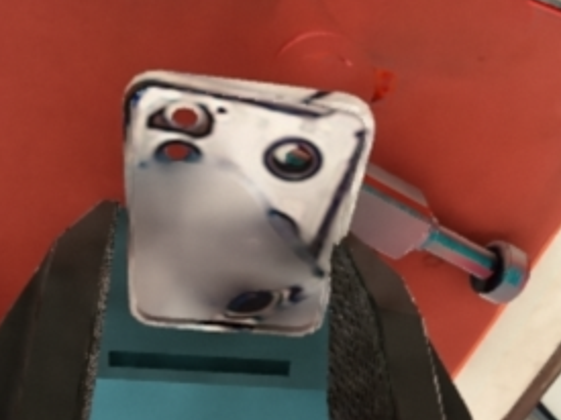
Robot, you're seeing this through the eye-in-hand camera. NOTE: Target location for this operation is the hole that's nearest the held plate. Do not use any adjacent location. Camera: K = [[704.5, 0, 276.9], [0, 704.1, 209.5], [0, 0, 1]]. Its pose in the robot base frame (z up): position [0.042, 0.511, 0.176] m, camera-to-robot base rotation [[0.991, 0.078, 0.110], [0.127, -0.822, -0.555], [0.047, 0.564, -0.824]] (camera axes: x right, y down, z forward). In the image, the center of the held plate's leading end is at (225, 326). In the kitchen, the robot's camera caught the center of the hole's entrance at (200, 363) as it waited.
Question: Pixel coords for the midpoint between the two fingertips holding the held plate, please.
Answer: (236, 221)
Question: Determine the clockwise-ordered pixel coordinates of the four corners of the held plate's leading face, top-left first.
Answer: (141, 314), (308, 326), (309, 338), (140, 325)
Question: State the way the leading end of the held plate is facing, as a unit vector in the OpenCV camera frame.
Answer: [-0.13, 0.69, 0.71]
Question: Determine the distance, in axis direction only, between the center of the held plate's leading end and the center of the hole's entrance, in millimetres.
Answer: 14 mm
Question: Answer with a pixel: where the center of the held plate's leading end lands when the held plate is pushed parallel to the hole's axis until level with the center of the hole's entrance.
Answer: (220, 371)
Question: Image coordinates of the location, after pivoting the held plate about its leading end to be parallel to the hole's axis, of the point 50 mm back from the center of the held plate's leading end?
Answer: (250, 116)
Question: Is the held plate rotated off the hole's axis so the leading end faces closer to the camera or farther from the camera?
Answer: Farther
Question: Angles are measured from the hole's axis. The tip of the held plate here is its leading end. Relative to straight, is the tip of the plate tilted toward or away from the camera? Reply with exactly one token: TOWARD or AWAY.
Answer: AWAY
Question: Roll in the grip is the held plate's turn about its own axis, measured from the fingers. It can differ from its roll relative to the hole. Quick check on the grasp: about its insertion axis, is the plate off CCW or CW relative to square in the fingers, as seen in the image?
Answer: CW
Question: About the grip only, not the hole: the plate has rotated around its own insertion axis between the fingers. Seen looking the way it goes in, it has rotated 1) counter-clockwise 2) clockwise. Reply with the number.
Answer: 2
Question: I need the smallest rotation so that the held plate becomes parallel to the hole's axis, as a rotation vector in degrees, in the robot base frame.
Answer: [-12, 0, 0]
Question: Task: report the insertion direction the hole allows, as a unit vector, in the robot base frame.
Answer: [0.00, -1.00, 0.00]
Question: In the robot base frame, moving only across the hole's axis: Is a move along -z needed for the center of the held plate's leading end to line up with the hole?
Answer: Yes
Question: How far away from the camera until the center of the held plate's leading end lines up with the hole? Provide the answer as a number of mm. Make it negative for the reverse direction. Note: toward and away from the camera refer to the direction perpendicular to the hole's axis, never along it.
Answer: 2
